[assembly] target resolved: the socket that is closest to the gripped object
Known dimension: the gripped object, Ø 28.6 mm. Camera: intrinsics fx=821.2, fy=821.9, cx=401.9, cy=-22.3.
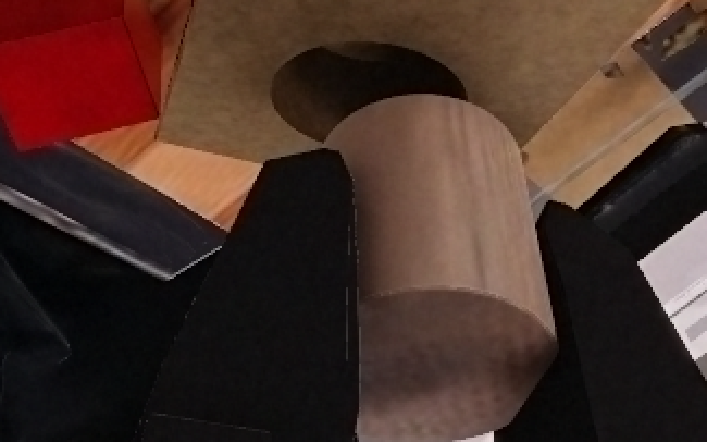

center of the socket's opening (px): (369, 102)
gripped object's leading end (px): (419, 171)
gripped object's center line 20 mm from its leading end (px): (425, 294)
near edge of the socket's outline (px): (370, 41)
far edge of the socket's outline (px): (368, 152)
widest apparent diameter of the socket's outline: 198 px
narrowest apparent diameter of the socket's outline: 110 px
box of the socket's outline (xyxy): [270, 41, 467, 152]
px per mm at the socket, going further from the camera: 3.7
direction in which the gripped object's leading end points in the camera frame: [-0.02, -0.53, 0.85]
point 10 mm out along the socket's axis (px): (363, 161)
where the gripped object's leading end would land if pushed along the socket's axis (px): (421, 102)
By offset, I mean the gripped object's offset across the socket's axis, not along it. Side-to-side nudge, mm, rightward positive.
-7.8 mm
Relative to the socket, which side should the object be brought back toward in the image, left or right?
Left
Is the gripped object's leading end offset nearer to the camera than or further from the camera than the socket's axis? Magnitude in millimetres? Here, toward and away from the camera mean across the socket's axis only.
0.6 mm nearer
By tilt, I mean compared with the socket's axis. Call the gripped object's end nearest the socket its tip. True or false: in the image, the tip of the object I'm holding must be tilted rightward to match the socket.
True
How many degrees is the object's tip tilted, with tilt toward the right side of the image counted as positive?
-3°
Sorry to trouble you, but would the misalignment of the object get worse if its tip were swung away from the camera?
Yes
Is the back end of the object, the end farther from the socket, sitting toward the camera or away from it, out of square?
Toward the camera
